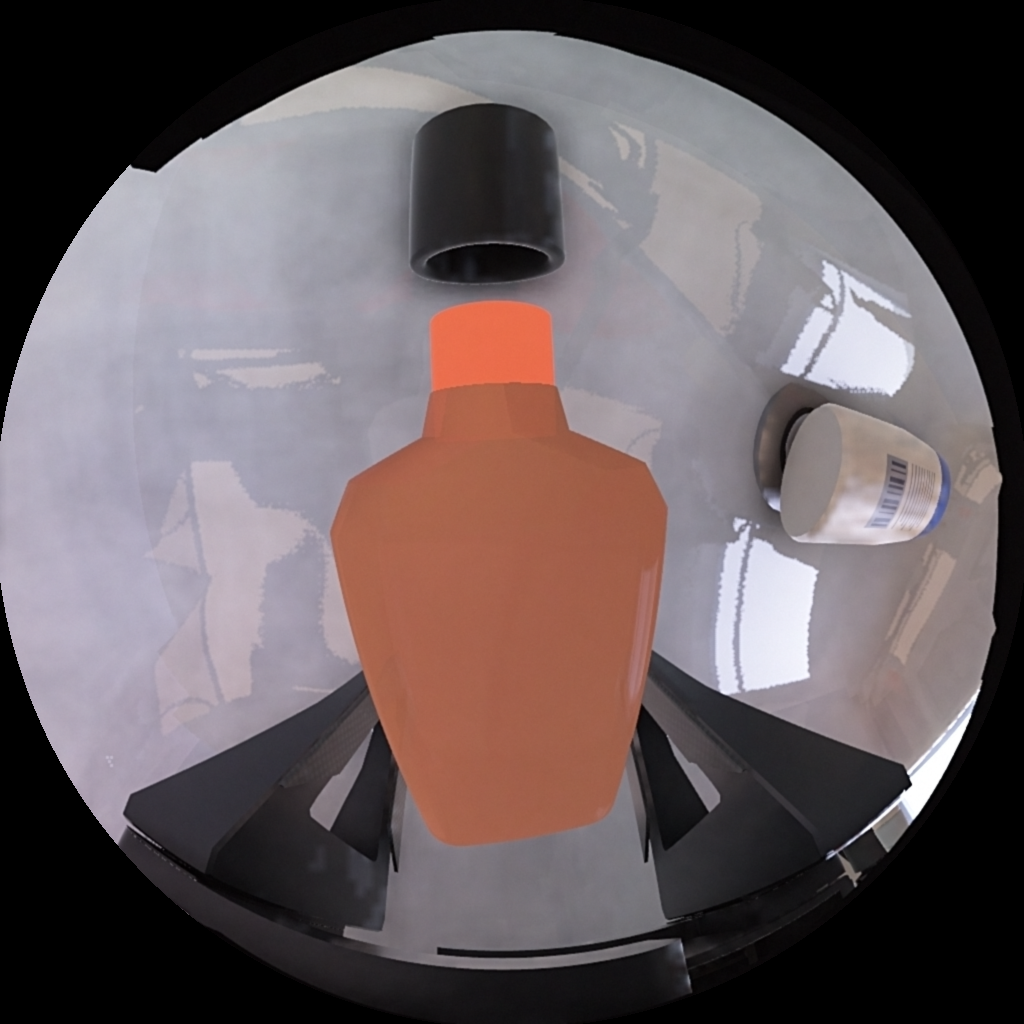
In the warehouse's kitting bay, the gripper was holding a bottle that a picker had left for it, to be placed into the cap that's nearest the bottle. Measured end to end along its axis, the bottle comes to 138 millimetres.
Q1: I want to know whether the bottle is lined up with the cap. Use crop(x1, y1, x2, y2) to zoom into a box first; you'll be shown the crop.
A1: crop(120, 100, 750, 730)
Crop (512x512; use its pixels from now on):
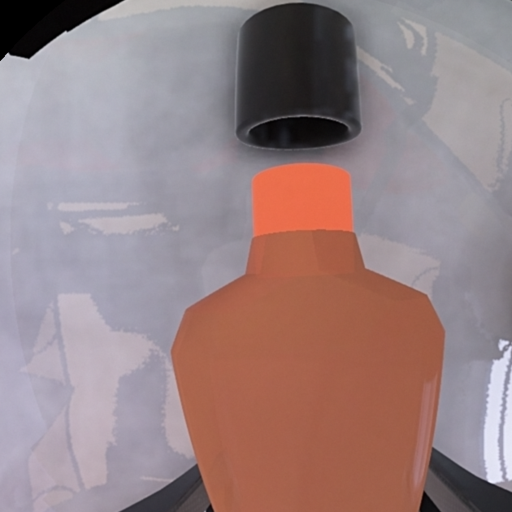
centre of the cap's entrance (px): [298, 135]
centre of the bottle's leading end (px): [301, 179]
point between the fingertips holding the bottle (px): [316, 459]
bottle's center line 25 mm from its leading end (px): [305, 282]
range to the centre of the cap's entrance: 7.6 cm
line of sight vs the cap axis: 72 degrees
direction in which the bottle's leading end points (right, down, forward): [-0.04, -0.97, -0.24]
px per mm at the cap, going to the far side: 1.2
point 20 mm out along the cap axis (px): [301, 211]
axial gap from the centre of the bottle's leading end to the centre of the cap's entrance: 12.2 mm
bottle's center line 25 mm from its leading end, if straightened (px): [305, 281]
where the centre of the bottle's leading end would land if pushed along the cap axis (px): [299, 132]
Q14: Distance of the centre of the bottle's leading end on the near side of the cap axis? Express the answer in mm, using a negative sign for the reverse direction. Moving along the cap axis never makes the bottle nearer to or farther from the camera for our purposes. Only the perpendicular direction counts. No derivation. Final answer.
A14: 2.2
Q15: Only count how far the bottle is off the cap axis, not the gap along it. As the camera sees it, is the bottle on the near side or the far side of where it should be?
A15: the near side
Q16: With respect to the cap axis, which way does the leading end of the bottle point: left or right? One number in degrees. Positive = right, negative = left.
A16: 0
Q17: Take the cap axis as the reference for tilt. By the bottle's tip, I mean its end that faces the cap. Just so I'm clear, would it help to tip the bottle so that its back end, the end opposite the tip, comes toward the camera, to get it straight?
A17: No
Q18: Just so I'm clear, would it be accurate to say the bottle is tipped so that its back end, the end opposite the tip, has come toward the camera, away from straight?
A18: Yes
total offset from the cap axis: 2.2 mm
